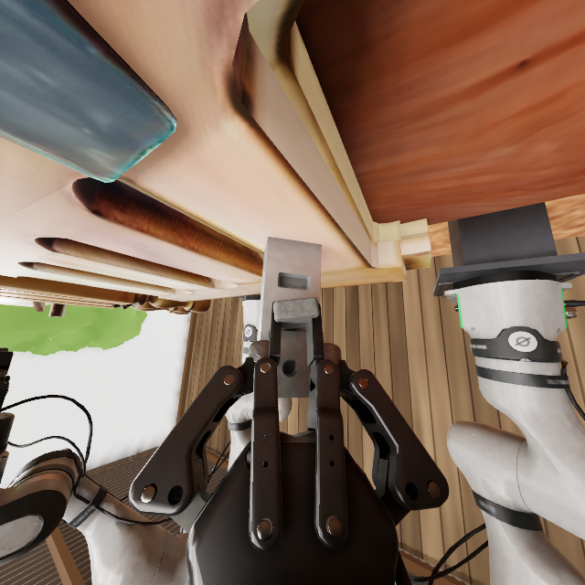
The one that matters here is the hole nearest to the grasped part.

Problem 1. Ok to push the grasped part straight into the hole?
No. Tilt the grasped part's tail end 7 degrees right and 8 degrees down in the image, pivoting on its leading end. Turn it 9 degrees clockwise, as seen from its tail end. Move the grasped part 3 mm right and 1 mm down in the image. Then guide it straight in.

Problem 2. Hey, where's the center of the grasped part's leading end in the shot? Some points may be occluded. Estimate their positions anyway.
[291, 321]

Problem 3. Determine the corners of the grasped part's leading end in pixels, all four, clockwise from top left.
[273, 316], [306, 312], [309, 326], [275, 330]

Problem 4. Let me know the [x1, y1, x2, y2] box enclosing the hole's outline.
[274, 313, 309, 331]

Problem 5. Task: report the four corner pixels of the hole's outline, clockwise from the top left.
[275, 313], [309, 316], [309, 331], [274, 330]

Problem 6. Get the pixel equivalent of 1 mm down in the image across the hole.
1.2

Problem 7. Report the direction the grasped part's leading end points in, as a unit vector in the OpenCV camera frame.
[-0.09, 0.34, 0.94]

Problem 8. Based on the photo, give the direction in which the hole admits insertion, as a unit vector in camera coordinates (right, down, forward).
[-0.22, 0.19, 0.96]

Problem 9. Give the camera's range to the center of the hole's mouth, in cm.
17.0 cm

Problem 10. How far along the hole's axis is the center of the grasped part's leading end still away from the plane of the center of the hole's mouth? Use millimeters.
Can't tell exactly from nearly end-on: roughly 0 to 12 mm. A look from the side would help.

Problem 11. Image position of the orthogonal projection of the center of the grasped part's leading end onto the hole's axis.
[294, 322]

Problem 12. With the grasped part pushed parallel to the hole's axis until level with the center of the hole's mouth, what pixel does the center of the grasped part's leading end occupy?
[289, 321]
